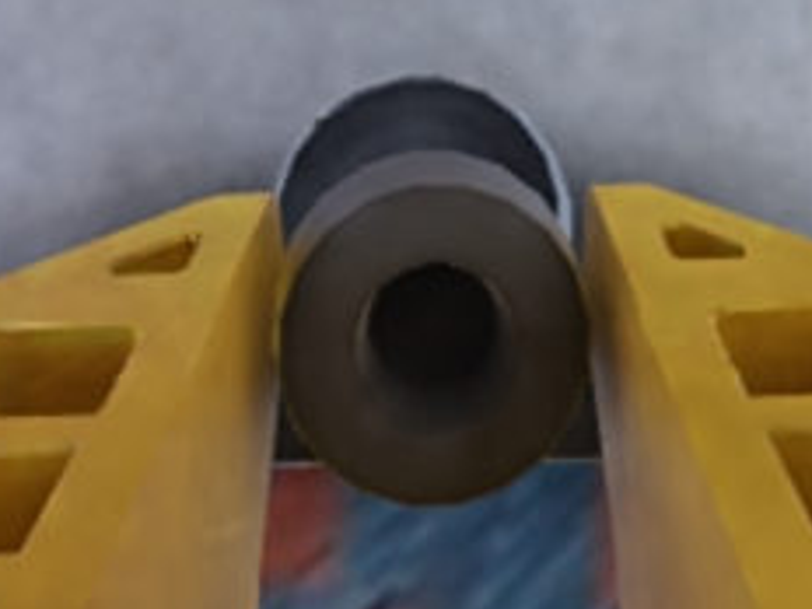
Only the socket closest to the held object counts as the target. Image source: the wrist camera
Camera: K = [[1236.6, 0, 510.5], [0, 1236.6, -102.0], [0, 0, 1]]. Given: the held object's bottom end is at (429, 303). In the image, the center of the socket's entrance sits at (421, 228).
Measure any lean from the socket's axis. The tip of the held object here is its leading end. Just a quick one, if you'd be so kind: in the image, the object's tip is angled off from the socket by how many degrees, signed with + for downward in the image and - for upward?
-4°

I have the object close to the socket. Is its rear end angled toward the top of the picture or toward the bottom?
Bottom

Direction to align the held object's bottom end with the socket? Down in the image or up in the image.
up
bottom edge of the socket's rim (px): (420, 388)
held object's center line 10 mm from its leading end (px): (434, 334)
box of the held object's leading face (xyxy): [275, 149, 578, 460]
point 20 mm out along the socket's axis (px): (428, 257)
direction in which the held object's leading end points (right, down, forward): [-0.11, 0.09, 0.99]
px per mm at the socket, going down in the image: 11.9
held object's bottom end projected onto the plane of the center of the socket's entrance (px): (428, 297)
